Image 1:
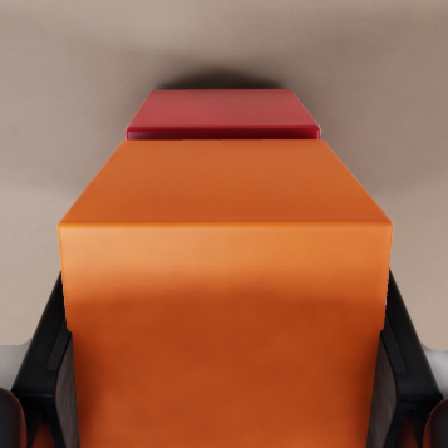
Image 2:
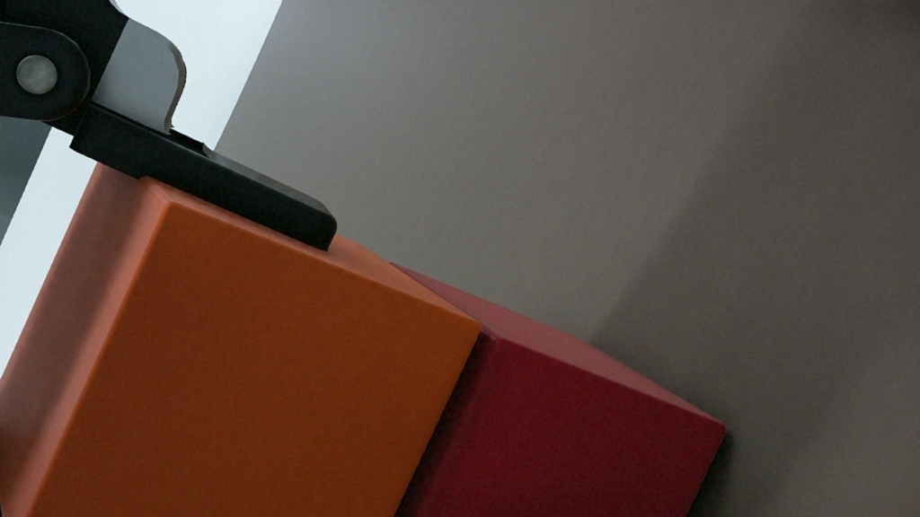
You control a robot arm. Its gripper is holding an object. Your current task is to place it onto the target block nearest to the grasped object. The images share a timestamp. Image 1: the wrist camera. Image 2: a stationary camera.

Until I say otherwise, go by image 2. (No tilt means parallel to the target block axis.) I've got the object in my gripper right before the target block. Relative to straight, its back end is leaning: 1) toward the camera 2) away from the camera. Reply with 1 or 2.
1
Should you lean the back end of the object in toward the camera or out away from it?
away
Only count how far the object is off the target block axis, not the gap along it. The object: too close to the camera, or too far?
Too far
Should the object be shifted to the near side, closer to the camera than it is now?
Yes
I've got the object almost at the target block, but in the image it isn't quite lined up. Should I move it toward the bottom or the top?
bottom
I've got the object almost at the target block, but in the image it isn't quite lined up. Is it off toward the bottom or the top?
top
